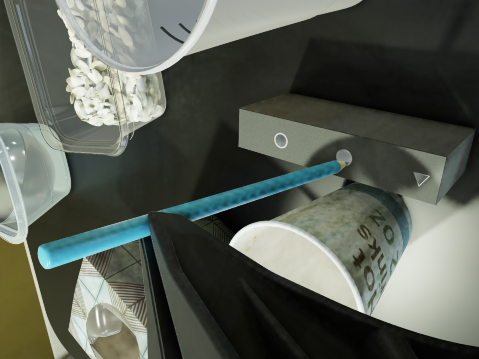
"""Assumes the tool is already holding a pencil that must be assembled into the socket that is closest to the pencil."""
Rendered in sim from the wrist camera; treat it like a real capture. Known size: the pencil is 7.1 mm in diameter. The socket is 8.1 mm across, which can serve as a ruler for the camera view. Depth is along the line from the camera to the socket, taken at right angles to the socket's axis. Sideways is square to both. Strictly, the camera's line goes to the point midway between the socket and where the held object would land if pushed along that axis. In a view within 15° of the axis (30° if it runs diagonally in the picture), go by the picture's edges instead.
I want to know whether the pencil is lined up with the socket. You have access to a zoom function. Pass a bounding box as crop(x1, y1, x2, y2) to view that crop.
crop(300, 90, 400, 190)
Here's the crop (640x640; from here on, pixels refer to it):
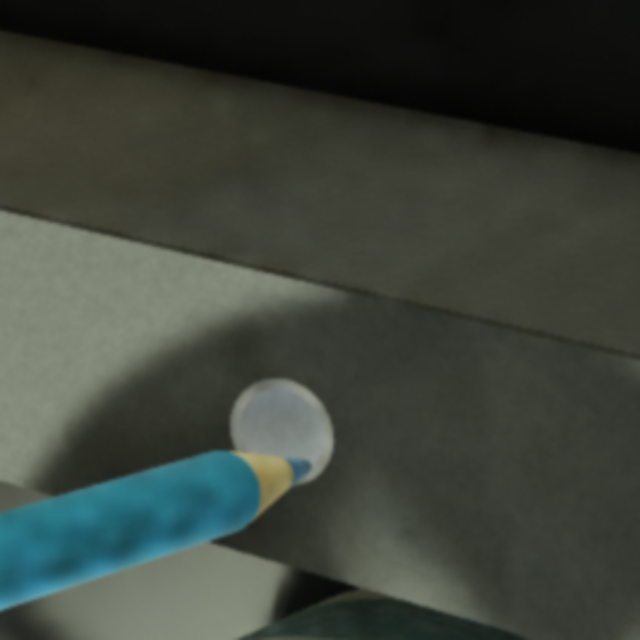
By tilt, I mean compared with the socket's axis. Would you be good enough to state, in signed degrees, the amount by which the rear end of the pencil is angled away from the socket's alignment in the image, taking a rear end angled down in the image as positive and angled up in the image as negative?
-8°
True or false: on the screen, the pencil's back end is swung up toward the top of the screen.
True
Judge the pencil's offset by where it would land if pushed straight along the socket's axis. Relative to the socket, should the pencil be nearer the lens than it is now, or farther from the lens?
Farther
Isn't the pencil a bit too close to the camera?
Yes
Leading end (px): (306, 465)
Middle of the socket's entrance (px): (281, 432)
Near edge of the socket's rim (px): (315, 410)
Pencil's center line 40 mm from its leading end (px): (58, 543)
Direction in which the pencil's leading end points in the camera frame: [0.66, -0.18, 0.73]
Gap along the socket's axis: 2.4 mm
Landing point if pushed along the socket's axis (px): (318, 458)
